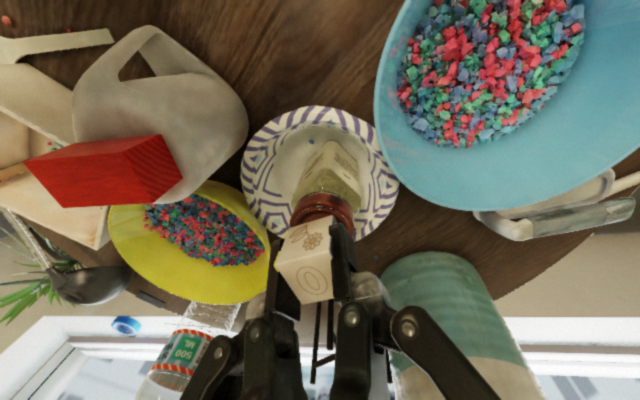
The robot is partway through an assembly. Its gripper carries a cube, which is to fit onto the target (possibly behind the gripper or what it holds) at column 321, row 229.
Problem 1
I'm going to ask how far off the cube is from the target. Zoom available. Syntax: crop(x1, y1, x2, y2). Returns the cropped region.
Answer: crop(240, 160, 390, 310)
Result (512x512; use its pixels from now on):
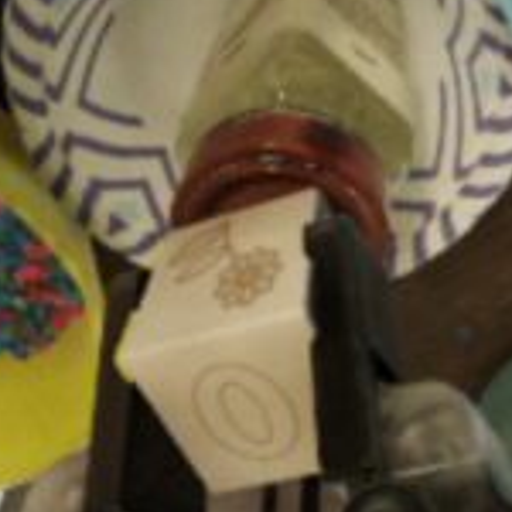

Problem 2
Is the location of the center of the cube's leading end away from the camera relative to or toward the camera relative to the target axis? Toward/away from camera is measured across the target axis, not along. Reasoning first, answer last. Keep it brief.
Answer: Leading end at (272, 276), target at (277, 237)
Gap along the axis ≈ 17.7 mm
Pushed straight on, it lands at (282, 212)
Its miss has a component of 25.7 px toward the camera
Scale that way ≈ 3.97 px/mm
Offset = 25.7 / 3.97 = 6.5 mm
So: toward

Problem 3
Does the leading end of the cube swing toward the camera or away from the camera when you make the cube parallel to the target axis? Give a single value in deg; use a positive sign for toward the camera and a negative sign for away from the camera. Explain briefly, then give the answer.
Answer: If it were straight, the cube would be seen about 44° from end-on
It's seen about 40° from end-on
Its rear end leans 44 - 40 = 4° toward the camera, so its leading end points away from the camera
So: 4

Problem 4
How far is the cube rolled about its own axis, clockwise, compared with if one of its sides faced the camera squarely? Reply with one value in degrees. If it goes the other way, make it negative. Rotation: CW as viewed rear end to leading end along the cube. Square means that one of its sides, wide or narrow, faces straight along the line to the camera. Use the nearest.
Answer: -31

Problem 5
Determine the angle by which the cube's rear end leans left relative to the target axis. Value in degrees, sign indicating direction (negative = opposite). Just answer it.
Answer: 1

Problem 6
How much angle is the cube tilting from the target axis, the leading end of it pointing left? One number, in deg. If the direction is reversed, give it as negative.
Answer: -1
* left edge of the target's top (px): (167, 221)
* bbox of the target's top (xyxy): [167, 145, 388, 315]
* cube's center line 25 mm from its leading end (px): (254, 385)
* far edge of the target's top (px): (266, 316)
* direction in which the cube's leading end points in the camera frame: [0.11, -0.49, 0.87]
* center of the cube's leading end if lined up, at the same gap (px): (268, 303)
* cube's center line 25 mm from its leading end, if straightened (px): (256, 394)
